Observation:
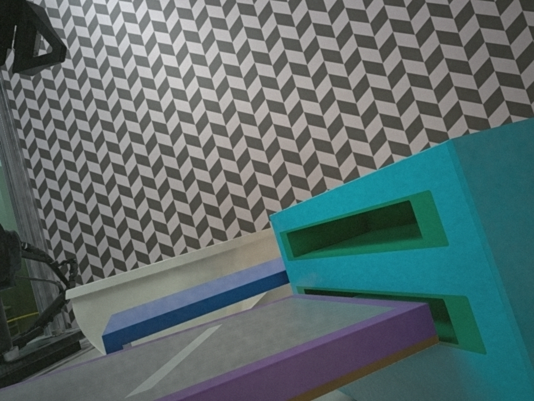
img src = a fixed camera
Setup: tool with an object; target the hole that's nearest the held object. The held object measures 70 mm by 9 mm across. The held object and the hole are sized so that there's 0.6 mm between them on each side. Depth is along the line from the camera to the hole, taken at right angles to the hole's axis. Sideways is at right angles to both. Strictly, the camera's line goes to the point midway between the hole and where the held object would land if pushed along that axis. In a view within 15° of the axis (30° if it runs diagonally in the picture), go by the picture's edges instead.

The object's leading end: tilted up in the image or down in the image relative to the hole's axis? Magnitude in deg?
Down, 3.1°

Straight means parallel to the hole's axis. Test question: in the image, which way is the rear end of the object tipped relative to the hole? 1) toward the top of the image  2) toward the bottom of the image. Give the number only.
1

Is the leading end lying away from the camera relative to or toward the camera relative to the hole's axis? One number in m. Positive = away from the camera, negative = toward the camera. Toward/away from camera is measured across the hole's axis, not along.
0.002

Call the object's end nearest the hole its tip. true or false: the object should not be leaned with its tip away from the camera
true
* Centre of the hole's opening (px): (359, 308)
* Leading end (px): (348, 311)
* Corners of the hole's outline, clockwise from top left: (303, 288), (443, 298), (459, 345), (311, 314)
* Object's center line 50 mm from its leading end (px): (188, 369)
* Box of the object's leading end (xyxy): [297, 293, 440, 343]
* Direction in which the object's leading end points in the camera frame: [0.90, -0.19, 0.38]
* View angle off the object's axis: 60.5°
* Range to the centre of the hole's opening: 12.4 cm
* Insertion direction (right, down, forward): [0.89, -0.25, 0.38]
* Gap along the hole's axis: 0.002 m
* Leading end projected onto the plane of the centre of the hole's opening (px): (355, 308)
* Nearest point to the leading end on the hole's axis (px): (352, 311)
